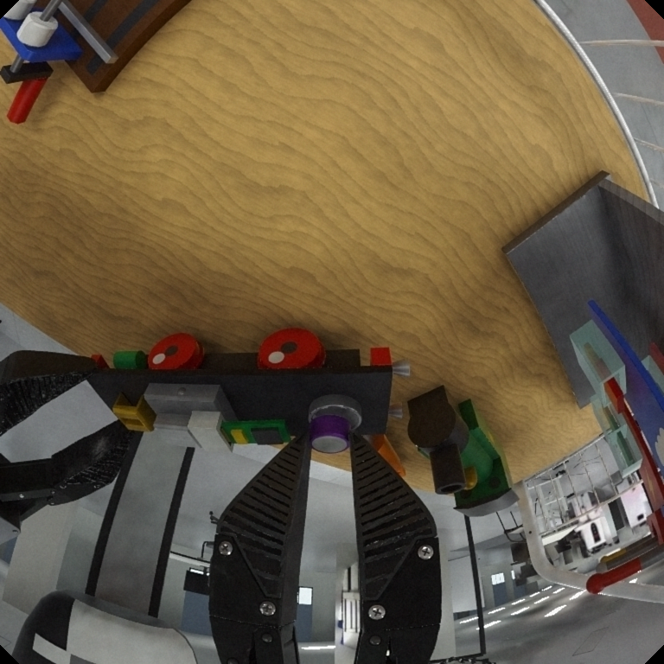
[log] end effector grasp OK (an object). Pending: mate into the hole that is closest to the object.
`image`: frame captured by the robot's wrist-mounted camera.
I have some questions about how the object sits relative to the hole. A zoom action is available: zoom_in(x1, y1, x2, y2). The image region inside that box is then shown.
zoom_in(280, 380, 380, 480)
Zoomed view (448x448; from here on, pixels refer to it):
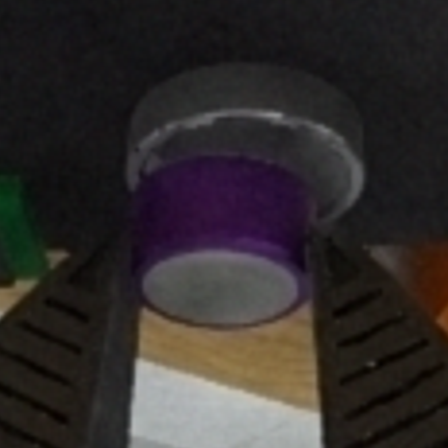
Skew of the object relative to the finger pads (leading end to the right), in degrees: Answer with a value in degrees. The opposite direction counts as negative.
0
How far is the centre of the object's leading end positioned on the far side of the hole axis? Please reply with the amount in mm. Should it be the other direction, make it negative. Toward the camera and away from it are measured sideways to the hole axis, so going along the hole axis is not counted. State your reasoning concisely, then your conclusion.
Leading end at [223, 200], hole at [245, 181]
Gap along the axis ≈ 0.2 mm
Pushed straight in, it lands at [223, 199]
Its miss has a component of 18.3 px further from the camera
Scale that way ≈ 5.47 px/mm
Offset = 18.3 / 5.47 = 3.3 mm
So: 3.3
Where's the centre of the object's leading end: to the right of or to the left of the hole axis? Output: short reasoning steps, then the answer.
Leading end at [223, 200], hole at [245, 181]
Gap along the axis ≈ 0.2 mm
Pushed straight in, it lands at [223, 199]
Its miss has a component of 21.9 px to the left
Scale that way ≈ 10.27 px/mm
Offset = 21.9 / 10.27 = 2.1 mm
So: Left
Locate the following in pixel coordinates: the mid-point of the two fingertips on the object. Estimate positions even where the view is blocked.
[219, 247]
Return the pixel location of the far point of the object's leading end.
[222, 247]
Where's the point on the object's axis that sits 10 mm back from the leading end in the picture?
[220, 289]
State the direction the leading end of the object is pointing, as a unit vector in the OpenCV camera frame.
[0.02, -0.65, 0.76]
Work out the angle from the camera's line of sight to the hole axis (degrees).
57
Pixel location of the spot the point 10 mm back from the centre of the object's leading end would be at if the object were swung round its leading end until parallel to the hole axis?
[220, 290]
